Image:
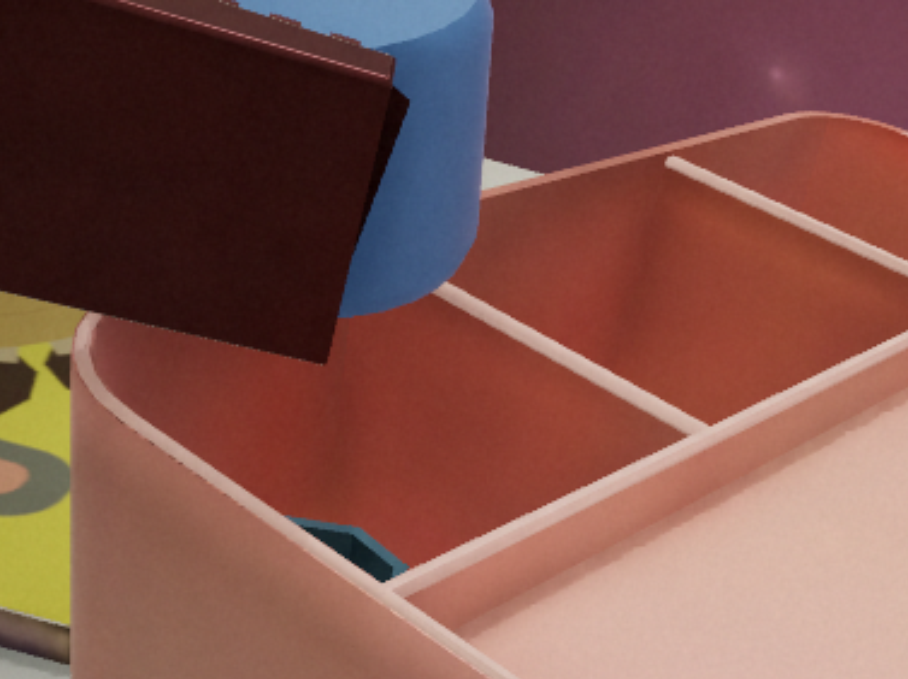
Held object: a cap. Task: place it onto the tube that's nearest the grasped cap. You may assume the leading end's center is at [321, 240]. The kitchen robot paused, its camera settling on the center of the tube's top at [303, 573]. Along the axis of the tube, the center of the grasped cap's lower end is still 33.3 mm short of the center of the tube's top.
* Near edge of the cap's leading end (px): [318, 324]
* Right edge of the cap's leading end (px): [475, 242]
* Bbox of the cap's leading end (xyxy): [164, 168, 473, 323]
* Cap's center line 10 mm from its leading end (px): [313, 123]
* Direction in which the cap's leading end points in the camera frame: [-0.07, 0.69, 0.72]
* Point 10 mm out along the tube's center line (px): [310, 484]
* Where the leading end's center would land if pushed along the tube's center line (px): [298, 569]
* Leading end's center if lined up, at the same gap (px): [328, 244]
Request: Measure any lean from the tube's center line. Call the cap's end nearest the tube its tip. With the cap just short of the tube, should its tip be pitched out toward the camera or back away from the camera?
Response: Out toward the camera
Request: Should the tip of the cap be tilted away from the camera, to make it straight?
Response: No
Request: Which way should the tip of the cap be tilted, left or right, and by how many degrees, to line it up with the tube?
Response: Left, 7.5 degrees
